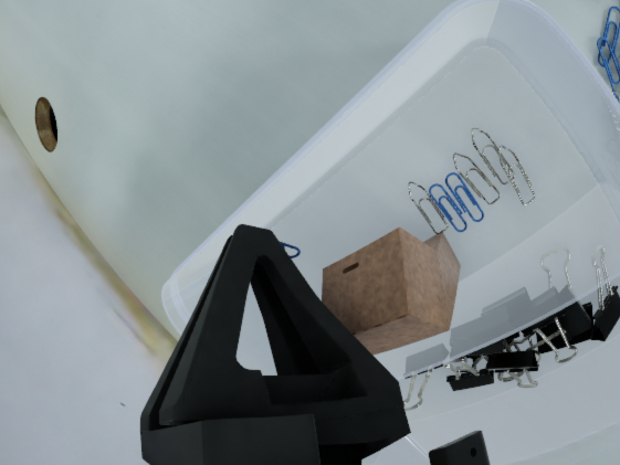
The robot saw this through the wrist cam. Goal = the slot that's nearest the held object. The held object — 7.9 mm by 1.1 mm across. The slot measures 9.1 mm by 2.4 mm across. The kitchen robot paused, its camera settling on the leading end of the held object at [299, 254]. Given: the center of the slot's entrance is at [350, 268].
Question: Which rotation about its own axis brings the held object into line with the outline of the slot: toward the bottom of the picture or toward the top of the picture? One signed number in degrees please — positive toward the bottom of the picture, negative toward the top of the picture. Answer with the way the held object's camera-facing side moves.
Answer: 7
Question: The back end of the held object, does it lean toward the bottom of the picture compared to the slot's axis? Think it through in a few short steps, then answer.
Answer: Leading end at [299, 254]
10 mm back along its center line: [277, 247]
If it were straight, that would be at [279, 245]
The difference has a component of 3.5 px toward the bottom of the picture
At about 2.52 px/mm, that's 3.5 / 2.52 = 1.4 mm
Its back end leans asin(1.4 / 10) = 8° that way, so its leading end points toward the top of the picture
So: yes
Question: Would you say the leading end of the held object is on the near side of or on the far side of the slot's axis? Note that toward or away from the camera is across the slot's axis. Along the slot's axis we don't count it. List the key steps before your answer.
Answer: Leading end at [299, 254], slot at [350, 268]
Gap along the axis ≈ 20.2 mm
Pushed straight in, it lands at [334, 271]
Its miss has a component of 12.9 px to the far side
Scale that way ≈ 1.46 px/mm
Offset = 12.9 / 1.46 = 8.8 mm
So: far side
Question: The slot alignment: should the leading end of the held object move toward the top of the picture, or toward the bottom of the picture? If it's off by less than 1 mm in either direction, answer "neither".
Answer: up
